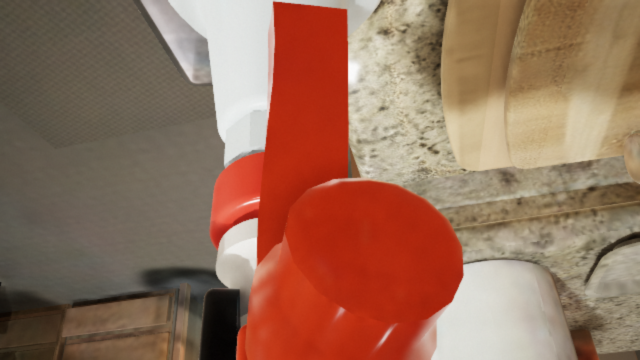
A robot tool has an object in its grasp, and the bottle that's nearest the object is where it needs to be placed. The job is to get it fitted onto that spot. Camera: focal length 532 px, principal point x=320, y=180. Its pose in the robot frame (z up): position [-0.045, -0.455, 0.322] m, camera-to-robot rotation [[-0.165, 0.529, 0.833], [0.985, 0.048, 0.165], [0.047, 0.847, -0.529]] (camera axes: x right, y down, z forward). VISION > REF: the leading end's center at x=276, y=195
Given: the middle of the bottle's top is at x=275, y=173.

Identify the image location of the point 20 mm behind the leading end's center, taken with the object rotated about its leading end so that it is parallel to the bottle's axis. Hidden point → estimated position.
x=276, y=265

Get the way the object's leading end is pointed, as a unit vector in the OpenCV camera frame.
[-0.06, -0.73, 0.69]

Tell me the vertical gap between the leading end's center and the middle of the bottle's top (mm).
5

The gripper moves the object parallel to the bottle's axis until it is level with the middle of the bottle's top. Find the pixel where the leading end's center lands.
x=276, y=179

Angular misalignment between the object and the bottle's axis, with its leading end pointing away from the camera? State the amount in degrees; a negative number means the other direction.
11

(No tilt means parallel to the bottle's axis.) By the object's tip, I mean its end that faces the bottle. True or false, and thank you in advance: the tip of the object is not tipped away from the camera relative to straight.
False

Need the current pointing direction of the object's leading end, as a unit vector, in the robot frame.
[0.20, 0.02, -0.98]

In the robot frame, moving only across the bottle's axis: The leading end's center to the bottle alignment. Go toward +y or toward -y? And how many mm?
1 mm -y

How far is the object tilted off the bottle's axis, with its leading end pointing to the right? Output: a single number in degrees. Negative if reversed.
0

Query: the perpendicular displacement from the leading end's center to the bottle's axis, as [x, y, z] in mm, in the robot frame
[-2.8, -0.5, 0.0]

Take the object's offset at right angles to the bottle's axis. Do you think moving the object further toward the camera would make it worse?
No

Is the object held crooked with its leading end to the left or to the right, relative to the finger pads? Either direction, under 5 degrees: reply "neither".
neither

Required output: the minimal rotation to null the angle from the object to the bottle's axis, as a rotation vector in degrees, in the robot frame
[-1, 11, 0]
